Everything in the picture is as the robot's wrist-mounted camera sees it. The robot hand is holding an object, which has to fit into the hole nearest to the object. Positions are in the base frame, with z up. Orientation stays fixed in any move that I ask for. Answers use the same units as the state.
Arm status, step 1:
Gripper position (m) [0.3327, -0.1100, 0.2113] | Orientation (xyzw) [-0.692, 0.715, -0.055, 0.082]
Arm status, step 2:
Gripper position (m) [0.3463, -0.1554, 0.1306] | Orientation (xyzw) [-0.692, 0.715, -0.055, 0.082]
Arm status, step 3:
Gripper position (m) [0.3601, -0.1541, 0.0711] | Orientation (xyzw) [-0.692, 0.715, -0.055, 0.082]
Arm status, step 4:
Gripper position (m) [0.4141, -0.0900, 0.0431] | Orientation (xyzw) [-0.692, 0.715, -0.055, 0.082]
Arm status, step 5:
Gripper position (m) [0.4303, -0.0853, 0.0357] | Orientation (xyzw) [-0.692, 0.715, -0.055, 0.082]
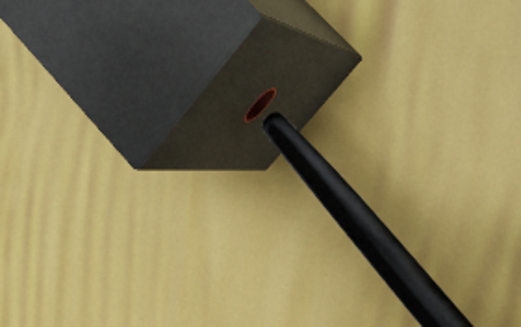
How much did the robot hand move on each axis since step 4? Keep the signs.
[0.0162, 0.0047, -0.0074]
